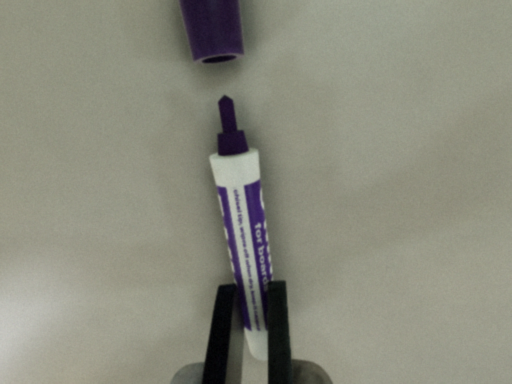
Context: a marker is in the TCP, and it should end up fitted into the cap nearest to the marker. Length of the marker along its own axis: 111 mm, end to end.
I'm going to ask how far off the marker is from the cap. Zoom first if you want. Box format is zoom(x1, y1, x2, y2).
zoom(140, 40, 300, 200)
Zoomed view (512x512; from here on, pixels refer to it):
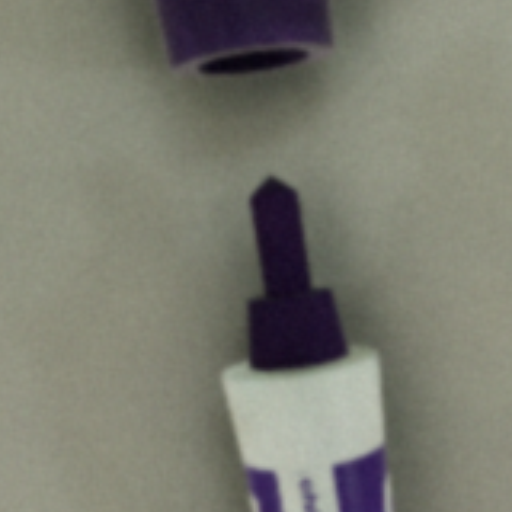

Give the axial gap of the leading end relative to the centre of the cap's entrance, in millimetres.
10.5

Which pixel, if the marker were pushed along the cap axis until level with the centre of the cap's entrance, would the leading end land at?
(250, 58)

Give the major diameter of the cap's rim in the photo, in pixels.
113

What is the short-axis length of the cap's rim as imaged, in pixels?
20

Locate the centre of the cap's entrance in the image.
(253, 62)

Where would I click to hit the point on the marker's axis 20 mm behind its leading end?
(301, 368)

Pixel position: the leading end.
(269, 173)

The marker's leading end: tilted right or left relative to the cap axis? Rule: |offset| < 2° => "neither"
neither

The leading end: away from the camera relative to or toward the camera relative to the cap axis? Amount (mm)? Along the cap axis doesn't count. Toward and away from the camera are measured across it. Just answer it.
2.4 mm toward
